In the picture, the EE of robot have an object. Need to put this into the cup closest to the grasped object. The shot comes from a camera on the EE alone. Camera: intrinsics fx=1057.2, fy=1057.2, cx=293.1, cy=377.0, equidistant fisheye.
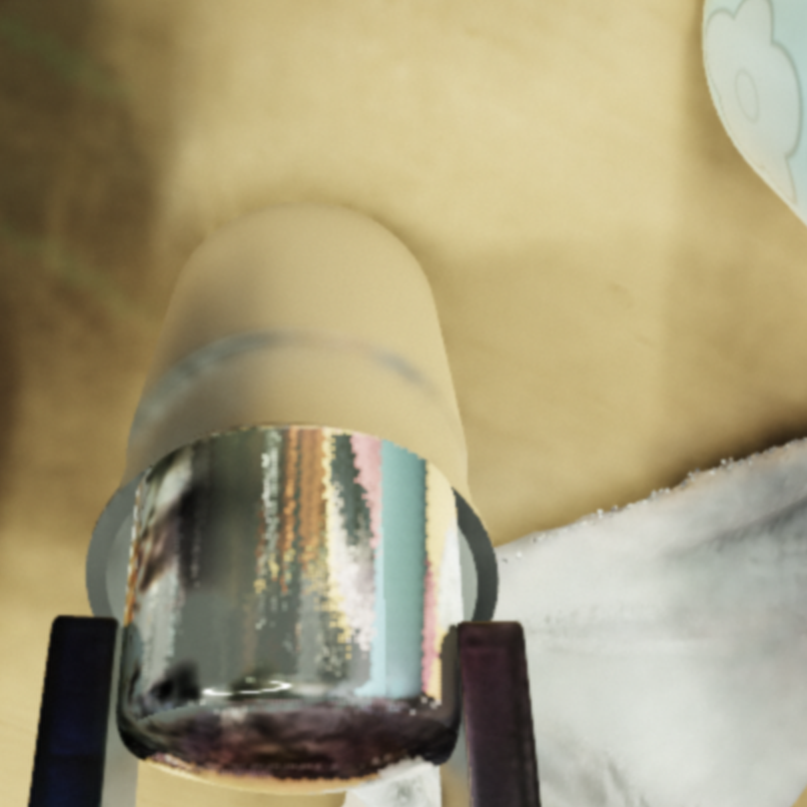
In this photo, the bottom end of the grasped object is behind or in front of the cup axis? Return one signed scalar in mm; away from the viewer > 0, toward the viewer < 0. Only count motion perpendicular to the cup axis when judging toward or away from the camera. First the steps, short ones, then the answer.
Leading end at (295, 507), cup at (291, 596)
Gap along the axis ≈ 9.4 mm
Pushed straight in, it lands at (297, 460)
Its miss has a component of 136.4 px toward the viewer
Scale that way ≈ 5.76 px/mm
Offset = 136.4 / 5.76 = 23.7 mm
Answer: -23.7

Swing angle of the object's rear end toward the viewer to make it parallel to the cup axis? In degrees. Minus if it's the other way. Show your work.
If it were straight, the object would be seen about 39° from end-on
It's seen about 61° from end-on
Its rear end leans 61 - 39 = 22° away from the viewer, so its leading end points toward the viewer
Answer: +22

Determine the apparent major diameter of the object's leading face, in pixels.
318 px

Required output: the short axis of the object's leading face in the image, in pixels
155 px

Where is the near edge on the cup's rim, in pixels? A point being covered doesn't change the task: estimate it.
(298, 445)

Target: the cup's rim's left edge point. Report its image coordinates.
(106, 586)

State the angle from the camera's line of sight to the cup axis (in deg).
44°

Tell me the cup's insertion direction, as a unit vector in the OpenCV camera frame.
[0.03, -0.53, 0.85]

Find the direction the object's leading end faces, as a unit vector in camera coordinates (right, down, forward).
[0.03, -0.81, 0.59]

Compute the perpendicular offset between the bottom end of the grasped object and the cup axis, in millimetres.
23.7 mm
